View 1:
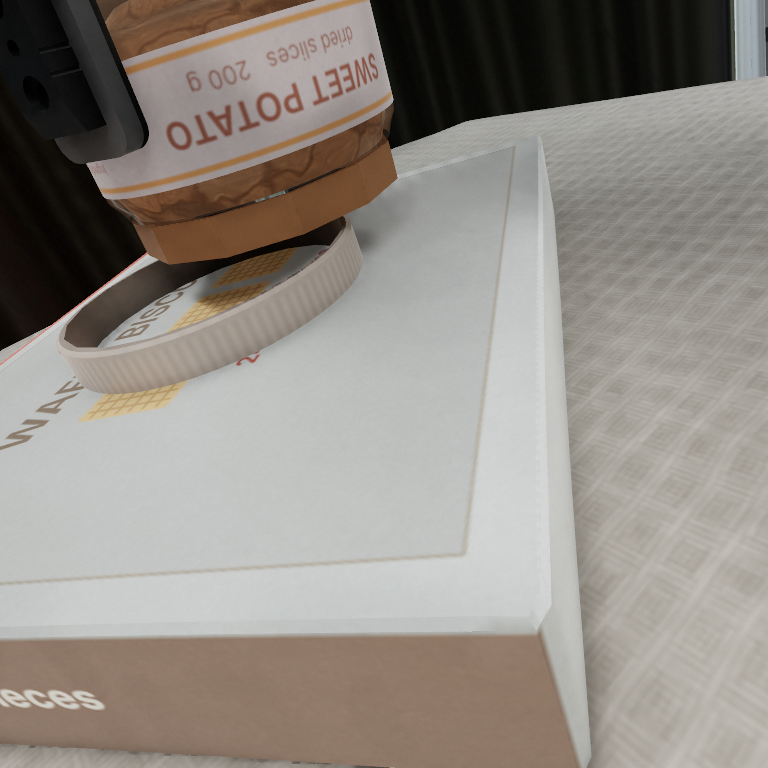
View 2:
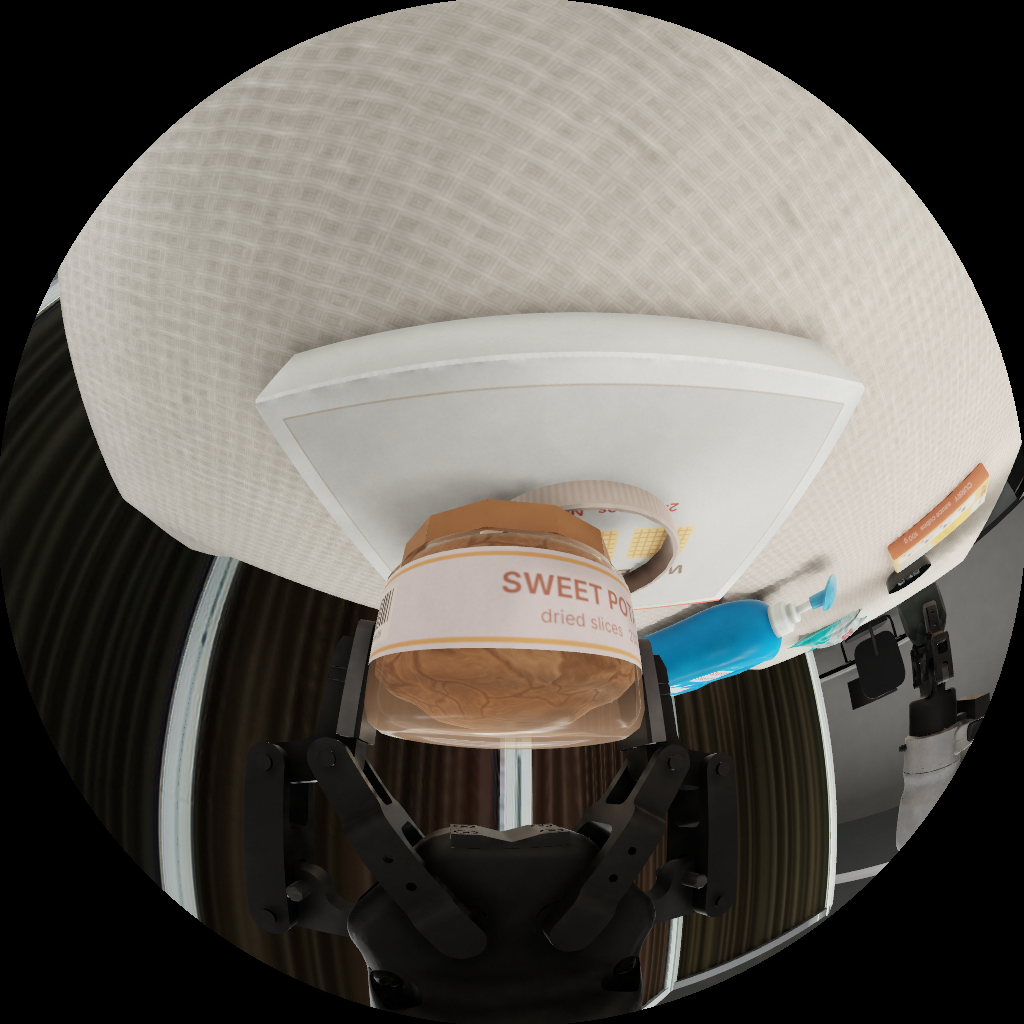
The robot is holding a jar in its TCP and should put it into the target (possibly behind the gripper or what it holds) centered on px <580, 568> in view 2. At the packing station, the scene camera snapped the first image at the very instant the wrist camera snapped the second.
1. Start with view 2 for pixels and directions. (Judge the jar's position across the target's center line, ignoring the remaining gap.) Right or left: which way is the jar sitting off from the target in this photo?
left
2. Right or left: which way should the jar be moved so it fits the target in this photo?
right
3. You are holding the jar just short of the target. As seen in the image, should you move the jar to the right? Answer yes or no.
Yes
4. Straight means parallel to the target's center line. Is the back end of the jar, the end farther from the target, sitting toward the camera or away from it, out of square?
Toward the camera
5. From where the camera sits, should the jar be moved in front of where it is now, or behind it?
behind
